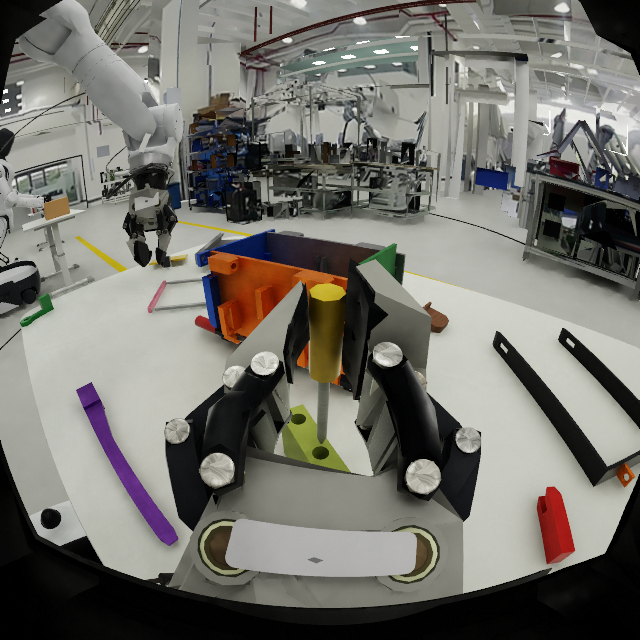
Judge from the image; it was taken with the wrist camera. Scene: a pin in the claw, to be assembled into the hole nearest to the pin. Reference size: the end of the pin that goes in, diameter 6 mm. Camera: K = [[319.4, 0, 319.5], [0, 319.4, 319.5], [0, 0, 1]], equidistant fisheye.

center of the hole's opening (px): (320, 452)
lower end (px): (321, 442)
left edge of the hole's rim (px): (311, 452)
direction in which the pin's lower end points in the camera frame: [-0.02, 0.83, 0.56]
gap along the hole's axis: 1.6 mm
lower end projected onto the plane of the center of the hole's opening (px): (321, 444)
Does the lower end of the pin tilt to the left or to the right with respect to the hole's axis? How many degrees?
left, 1.0 degrees
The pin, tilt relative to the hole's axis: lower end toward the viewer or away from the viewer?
away
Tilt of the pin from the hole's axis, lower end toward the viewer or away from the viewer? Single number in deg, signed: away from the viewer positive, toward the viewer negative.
5.3
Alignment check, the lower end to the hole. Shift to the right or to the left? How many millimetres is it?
left, 0.5 mm
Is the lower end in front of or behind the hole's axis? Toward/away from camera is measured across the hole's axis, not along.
behind
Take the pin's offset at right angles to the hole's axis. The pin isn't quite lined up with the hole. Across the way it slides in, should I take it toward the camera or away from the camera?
toward
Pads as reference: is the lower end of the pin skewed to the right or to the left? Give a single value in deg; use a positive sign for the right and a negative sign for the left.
-1.1
